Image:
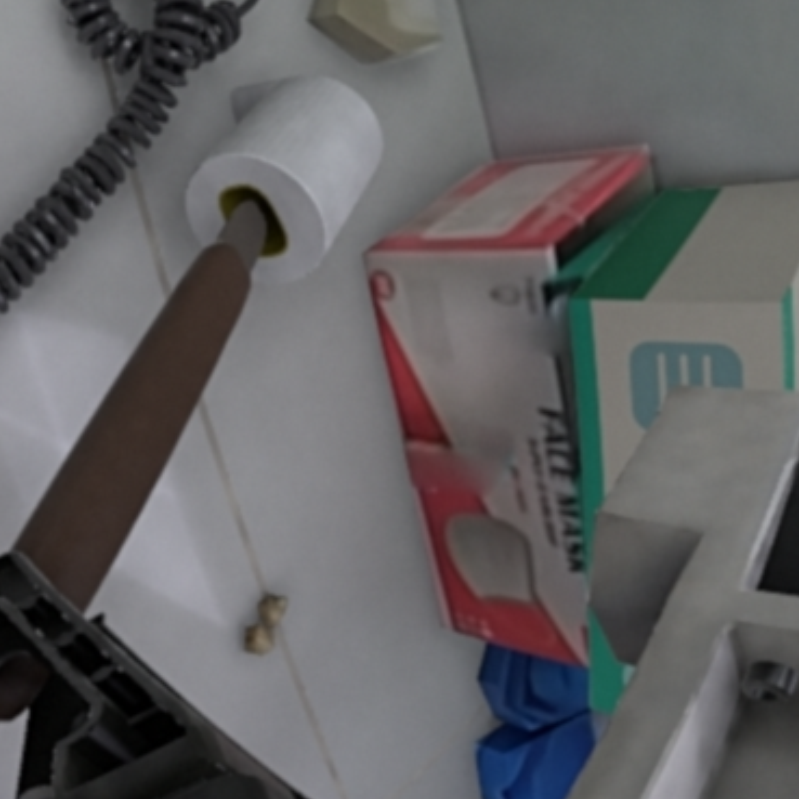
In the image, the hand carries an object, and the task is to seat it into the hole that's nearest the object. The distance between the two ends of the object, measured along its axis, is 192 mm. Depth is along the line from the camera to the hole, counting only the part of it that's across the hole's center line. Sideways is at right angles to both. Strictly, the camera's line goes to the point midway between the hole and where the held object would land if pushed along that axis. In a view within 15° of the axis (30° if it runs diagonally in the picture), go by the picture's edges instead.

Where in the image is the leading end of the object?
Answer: (258, 211)
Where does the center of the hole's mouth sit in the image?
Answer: (253, 222)
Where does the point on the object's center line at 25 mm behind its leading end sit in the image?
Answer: (227, 267)
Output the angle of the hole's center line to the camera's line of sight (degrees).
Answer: 42
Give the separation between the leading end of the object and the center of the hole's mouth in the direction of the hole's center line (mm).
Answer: 2.3
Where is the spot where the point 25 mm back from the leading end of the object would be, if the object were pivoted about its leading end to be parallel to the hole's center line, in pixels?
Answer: (218, 263)
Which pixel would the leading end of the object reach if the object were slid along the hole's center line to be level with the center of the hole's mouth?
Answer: (261, 207)
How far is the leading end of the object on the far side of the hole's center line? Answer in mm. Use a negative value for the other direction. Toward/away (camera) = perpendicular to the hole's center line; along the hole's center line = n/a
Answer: -6.3
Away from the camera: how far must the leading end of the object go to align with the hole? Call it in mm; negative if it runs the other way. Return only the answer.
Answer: 6.3
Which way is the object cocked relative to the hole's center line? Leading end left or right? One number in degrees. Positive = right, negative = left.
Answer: -5
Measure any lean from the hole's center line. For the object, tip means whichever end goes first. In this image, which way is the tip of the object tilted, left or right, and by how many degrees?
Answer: Left, 5 degrees
